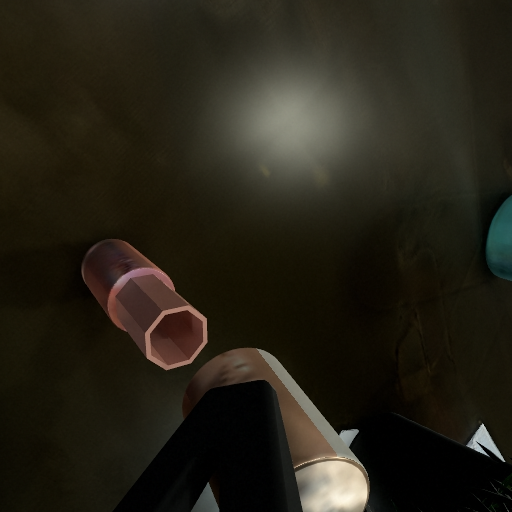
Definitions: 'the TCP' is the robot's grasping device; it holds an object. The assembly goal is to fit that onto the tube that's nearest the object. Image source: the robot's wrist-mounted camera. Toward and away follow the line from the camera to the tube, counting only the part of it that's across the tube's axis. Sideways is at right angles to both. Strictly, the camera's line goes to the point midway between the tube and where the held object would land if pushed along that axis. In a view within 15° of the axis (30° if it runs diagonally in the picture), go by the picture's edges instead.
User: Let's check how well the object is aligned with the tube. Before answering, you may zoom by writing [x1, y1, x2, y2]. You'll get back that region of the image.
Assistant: [100, 280, 310, 490]
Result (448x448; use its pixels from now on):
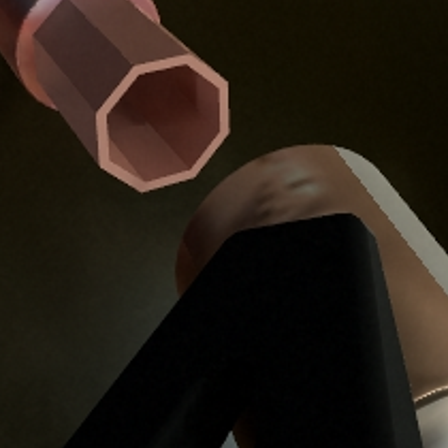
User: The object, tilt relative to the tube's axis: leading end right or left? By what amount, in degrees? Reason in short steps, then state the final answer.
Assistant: Leading end at (287, 244)
10 mm back along its center line: (321, 302)
If it were straight, that would be at (334, 293)
The difference has a component of 15.4 px left
At about 10.05 px/mm, that's 15.4 / 10.05 = 1.5 mm
Its tail end leans asin(1.5 / 10) = 9° that way, so its leading end points right
=> 9 degrees right
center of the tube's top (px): (165, 123)
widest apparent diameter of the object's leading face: 238 px
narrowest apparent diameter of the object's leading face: 176 px
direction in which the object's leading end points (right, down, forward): [-0.39, -0.34, 0.86]
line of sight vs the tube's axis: 34 degrees
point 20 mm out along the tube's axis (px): (227, 189)
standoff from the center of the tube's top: 34.4 mm
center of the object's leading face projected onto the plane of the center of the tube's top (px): (169, 120)
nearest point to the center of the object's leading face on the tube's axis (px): (283, 248)
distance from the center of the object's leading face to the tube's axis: 0.7 mm
